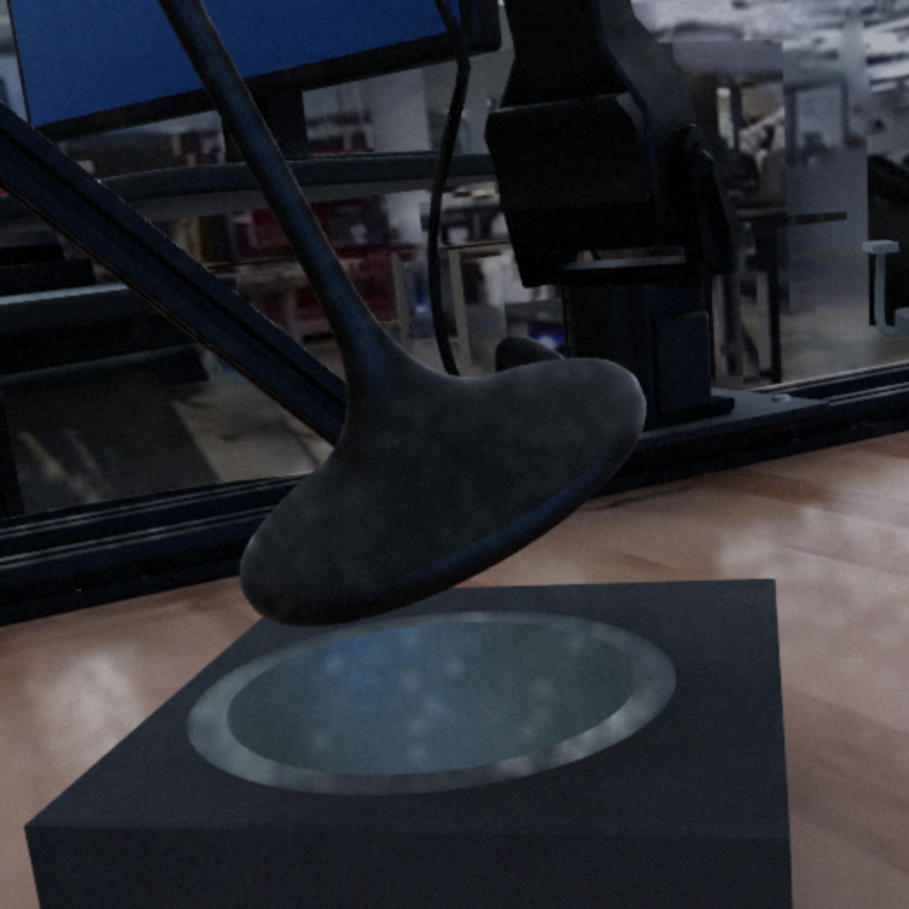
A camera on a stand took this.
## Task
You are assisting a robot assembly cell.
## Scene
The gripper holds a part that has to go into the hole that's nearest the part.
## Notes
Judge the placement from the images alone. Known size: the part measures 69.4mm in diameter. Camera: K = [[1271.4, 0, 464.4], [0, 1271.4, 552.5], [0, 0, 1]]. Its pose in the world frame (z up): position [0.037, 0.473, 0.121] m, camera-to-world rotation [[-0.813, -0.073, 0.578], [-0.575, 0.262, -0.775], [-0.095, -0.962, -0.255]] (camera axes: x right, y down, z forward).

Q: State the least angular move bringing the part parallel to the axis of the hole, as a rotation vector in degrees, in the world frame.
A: [20, -12, 0]

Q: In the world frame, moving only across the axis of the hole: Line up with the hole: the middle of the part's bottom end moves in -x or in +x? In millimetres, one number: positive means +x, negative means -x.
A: 13.2

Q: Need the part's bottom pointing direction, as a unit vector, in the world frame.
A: [-0.20, -0.33, -0.92]

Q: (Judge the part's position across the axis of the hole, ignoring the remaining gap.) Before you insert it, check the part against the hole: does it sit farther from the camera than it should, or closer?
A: Closer

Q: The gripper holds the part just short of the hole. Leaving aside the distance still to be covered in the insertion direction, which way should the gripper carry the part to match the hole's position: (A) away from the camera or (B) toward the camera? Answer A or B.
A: A

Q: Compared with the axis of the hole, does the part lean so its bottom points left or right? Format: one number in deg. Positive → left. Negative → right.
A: -21

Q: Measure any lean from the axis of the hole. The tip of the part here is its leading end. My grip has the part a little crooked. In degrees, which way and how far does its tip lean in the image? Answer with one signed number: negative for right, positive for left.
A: -21°

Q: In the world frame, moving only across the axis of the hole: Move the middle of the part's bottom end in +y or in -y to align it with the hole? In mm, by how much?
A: -y, 7.8 mm

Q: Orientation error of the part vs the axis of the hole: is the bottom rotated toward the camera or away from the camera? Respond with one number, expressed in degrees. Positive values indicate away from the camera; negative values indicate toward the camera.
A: 9

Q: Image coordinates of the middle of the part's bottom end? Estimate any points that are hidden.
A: [444, 496]

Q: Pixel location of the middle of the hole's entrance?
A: [431, 686]

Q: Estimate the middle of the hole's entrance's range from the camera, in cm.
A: 22.5 cm

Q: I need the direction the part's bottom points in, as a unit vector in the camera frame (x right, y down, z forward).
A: [0.44, 0.81, 0.38]

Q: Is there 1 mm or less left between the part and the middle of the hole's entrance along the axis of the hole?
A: No

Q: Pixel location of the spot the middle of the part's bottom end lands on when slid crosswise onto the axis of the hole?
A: [409, 481]

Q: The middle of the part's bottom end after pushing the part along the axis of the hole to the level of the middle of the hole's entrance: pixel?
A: [466, 713]

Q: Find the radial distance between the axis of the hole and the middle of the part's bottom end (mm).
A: 15.3 mm
